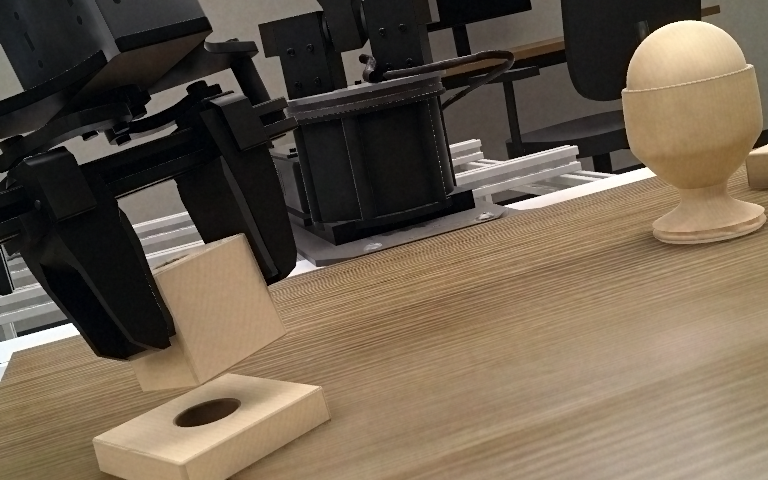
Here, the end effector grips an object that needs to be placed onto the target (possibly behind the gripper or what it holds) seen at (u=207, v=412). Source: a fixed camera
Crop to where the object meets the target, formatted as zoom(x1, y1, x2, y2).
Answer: zoom(70, 40, 510, 480)
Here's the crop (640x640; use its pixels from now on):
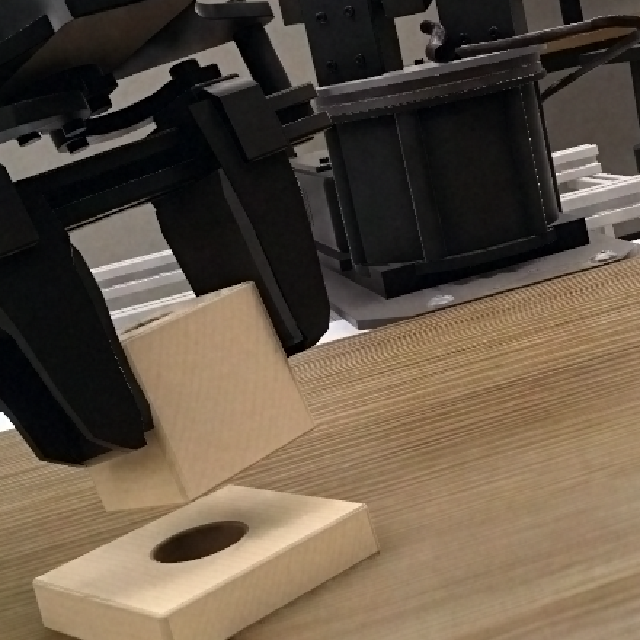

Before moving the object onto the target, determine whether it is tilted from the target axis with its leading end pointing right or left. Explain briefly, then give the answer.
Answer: Leading end at (212, 470)
20 mm back along its center line: (168, 370)
If it were straight, that would be at (184, 366)
The difference has a component of 17.1 px left
At about 5.68 px/mm, that's 17.1 / 5.68 = 3.0 mm
Its upper end leans asin(3.0 / 20) = 9° that way, so its leading end points right
Answer: right

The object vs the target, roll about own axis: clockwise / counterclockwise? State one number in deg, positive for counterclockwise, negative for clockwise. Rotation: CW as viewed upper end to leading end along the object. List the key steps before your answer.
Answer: Across its leading end, its midline runs from (145, 509) to (273, 434)
Matched to the target, that would run from (144, 509) to (274, 433)
So it's rolled about 1° counterclockwise
Answer: 1

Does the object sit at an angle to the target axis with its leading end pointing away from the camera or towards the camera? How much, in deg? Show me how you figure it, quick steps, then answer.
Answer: If it were straight, the object would be seen about 74° from end-on
It's seen about 80° from end-on
Its upper end leans 80 - 74 = 6° away from the camera, so its leading end points towards the camera
Answer: 6° towards

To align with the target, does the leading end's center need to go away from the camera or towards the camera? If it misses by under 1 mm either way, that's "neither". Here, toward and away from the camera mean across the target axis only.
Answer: towards

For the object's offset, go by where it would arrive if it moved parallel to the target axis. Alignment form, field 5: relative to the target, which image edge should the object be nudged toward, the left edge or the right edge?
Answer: Left edge

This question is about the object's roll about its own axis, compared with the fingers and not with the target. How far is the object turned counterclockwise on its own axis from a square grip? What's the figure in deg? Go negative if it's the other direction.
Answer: 0
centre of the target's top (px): (199, 541)
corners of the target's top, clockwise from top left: (27, 580), (230, 482), (371, 502), (159, 617)
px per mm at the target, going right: 5.7
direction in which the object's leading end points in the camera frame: [0.38, 0.92, 0.13]
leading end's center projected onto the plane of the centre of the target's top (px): (227, 526)
